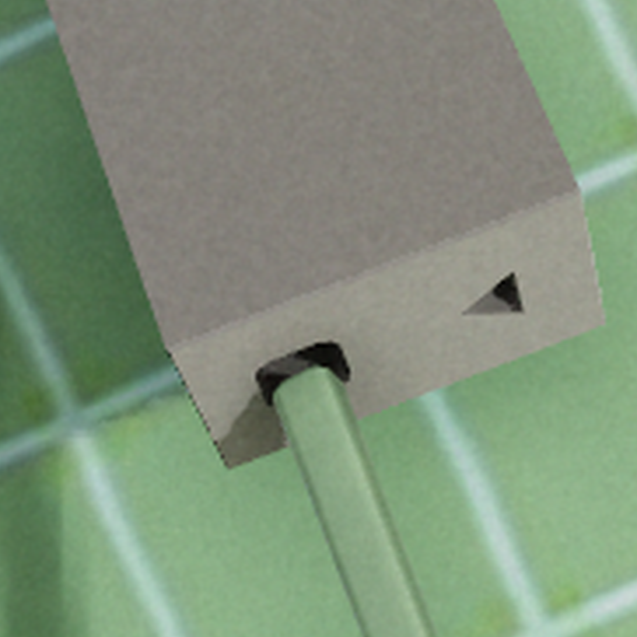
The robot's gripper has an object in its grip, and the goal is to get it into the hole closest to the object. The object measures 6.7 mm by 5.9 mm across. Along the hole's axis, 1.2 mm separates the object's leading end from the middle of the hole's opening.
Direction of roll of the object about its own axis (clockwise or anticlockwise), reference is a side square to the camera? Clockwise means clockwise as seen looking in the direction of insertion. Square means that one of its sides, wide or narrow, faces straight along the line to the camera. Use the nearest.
Anticlockwise
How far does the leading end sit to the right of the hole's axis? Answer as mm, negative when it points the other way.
-0.1
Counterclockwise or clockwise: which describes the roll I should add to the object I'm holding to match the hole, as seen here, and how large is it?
Clockwise, 13°.
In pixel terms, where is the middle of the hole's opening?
[303, 375]
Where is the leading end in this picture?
[305, 383]
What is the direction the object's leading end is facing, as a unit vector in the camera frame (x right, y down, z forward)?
[-0.34, -0.88, 0.35]
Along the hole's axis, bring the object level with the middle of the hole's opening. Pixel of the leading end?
[301, 374]
